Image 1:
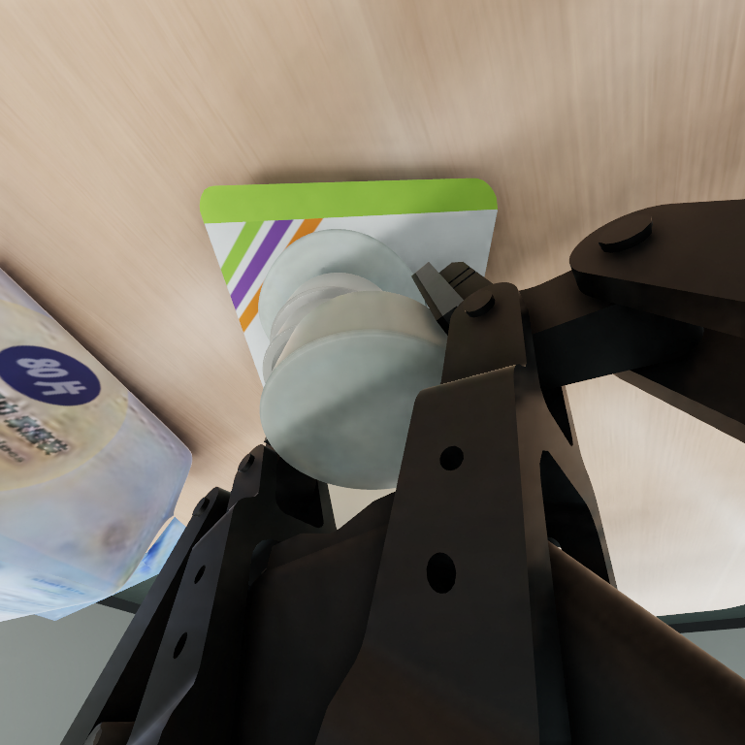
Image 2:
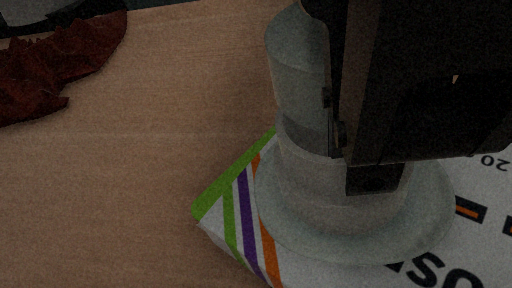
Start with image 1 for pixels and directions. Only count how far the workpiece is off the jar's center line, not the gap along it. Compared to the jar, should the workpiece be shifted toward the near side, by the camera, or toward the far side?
Toward the far side, 6.7 mm.
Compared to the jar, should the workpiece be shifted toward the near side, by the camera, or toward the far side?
Toward the far side, 6.7 mm.
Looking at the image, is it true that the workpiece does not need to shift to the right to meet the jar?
Yes
